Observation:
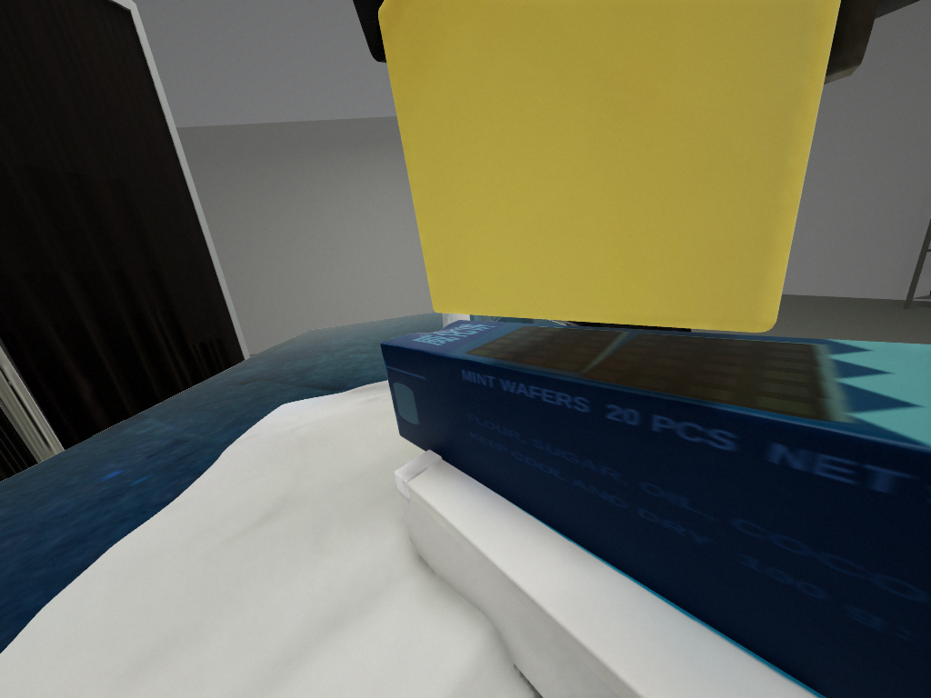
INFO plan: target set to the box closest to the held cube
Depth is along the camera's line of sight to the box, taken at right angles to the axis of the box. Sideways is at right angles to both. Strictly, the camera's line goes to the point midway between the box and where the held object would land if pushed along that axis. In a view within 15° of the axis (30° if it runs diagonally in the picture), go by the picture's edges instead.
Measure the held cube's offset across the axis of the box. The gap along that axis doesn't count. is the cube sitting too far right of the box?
no

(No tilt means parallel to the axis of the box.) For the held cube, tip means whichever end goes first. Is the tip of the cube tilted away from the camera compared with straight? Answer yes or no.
yes

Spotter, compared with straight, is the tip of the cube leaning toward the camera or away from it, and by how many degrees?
Away from the camera, 4°
